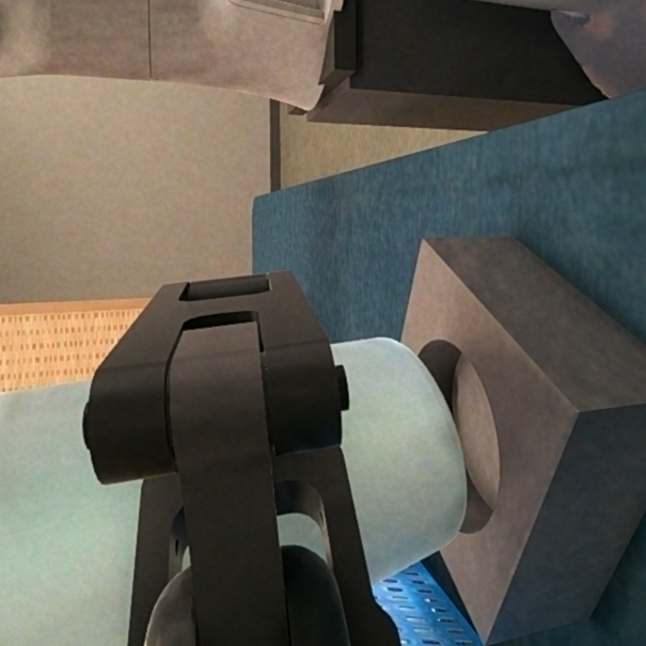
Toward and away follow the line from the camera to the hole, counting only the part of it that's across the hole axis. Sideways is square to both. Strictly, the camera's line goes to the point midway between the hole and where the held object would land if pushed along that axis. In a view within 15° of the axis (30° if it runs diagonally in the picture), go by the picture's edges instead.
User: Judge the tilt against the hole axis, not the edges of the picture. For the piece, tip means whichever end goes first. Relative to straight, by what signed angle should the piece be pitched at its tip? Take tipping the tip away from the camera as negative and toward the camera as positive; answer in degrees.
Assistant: +2°
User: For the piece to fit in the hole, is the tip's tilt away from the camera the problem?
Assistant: Yes
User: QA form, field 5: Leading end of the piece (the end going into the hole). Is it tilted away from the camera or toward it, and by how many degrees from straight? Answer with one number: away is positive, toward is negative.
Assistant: 2°
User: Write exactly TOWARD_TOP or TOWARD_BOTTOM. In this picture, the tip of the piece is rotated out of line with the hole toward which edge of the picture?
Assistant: TOWARD_TOP
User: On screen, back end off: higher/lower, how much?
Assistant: Lower, 9°
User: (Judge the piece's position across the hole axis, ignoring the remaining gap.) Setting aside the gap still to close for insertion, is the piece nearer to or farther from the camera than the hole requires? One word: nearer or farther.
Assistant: nearer
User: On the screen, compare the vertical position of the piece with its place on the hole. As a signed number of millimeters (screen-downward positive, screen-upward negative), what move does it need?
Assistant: +0.6 mm
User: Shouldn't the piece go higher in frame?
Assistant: No
